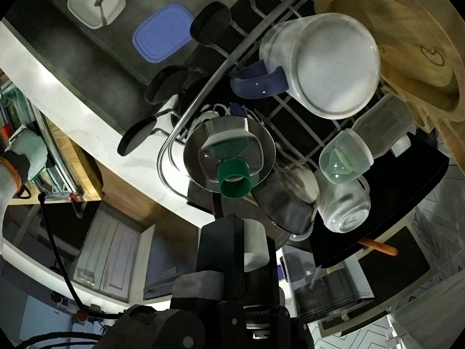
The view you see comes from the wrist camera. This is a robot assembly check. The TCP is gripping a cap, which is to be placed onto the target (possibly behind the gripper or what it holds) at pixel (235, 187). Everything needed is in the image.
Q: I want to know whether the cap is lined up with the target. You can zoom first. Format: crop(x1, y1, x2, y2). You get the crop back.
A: crop(150, 140, 300, 290)
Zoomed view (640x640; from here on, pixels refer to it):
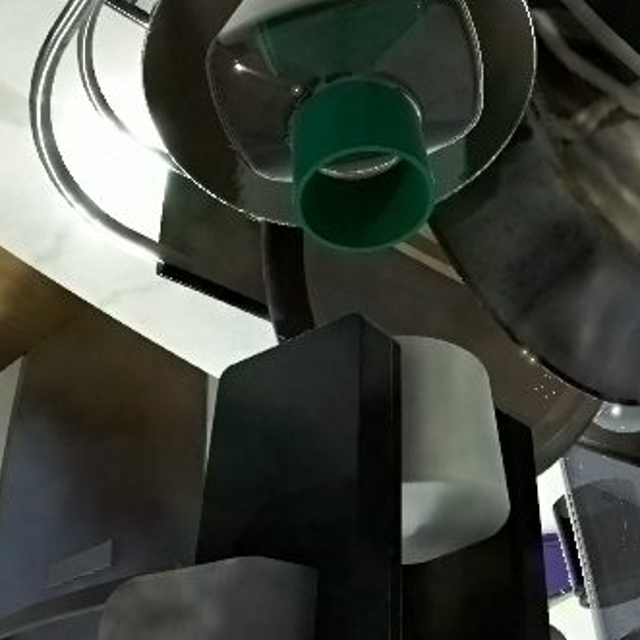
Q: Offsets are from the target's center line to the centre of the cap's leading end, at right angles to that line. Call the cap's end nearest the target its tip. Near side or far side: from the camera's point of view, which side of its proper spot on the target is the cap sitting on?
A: Far side
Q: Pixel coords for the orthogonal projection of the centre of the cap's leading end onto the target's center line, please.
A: (390, 370)
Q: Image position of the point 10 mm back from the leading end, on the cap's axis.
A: (399, 465)
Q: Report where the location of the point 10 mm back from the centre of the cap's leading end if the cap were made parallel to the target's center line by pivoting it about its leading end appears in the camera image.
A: (403, 464)
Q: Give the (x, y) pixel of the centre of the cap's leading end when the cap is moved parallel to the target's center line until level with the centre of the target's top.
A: (368, 228)
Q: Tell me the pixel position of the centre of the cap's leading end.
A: (392, 393)
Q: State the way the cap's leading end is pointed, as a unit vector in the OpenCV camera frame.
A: [-0.04, -0.63, 0.78]
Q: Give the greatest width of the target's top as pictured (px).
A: 142
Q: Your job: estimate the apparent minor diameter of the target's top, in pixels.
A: 104
